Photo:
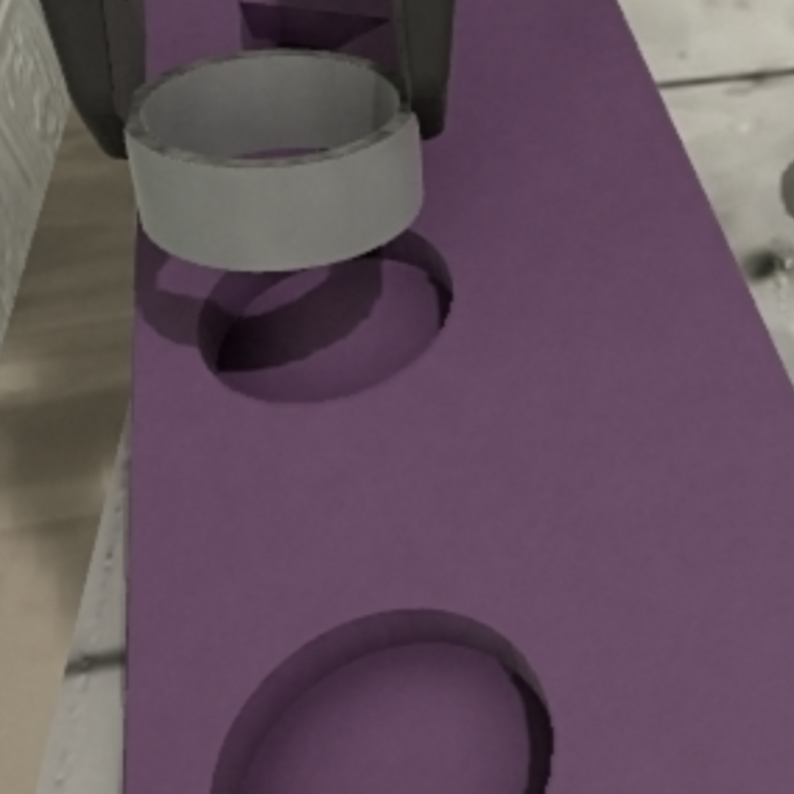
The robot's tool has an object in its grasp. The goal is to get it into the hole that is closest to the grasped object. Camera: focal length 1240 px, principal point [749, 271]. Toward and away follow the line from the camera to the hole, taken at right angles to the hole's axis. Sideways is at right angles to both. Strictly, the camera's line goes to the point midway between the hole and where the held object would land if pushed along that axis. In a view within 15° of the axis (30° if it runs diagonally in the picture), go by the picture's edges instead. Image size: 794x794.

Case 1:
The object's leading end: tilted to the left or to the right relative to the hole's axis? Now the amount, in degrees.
left, 11°

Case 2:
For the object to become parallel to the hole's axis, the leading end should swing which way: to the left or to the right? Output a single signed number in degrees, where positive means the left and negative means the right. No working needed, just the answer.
-11

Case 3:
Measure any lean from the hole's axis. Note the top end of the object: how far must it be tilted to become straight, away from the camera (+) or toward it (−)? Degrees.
-10°

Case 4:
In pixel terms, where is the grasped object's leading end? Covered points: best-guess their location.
[286, 200]

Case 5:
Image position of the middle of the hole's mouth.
[326, 305]

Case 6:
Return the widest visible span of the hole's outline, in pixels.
263 px

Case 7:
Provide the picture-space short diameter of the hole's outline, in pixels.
174 px

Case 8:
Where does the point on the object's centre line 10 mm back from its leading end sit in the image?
[275, 112]

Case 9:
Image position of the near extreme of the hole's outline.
[359, 392]

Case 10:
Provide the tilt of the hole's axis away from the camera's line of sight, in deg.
46°

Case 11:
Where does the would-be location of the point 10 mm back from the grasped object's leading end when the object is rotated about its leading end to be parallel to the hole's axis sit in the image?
[258, 124]

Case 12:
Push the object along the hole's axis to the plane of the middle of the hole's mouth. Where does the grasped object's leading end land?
[325, 305]
